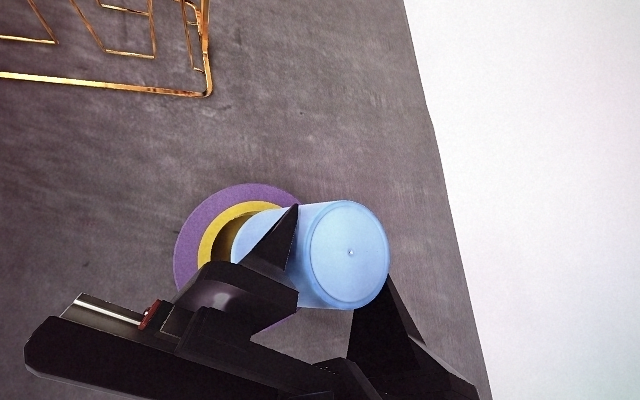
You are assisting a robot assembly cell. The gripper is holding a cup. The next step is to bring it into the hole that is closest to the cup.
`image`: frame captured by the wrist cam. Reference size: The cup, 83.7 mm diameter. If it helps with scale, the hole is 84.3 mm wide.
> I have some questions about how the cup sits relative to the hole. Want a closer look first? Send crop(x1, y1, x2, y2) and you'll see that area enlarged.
crop(150, 110, 380, 340)
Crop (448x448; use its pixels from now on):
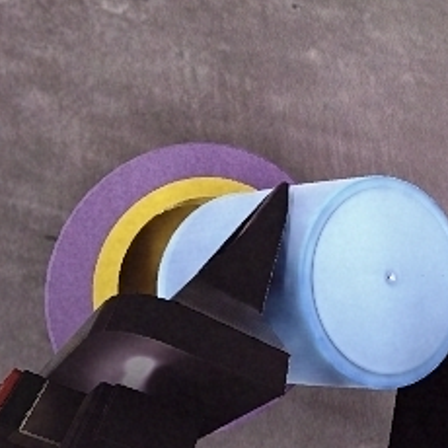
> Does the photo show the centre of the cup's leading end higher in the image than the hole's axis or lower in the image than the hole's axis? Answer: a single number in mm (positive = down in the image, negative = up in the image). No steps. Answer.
-0.2
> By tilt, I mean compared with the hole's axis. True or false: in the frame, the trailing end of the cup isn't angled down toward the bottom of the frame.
True
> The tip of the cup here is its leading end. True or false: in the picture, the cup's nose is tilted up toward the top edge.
False
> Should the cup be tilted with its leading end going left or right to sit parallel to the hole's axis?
Right
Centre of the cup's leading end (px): (251, 281)
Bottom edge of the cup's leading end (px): (249, 378)
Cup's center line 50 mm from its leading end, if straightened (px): (291, 286)
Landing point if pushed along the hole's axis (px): (237, 279)
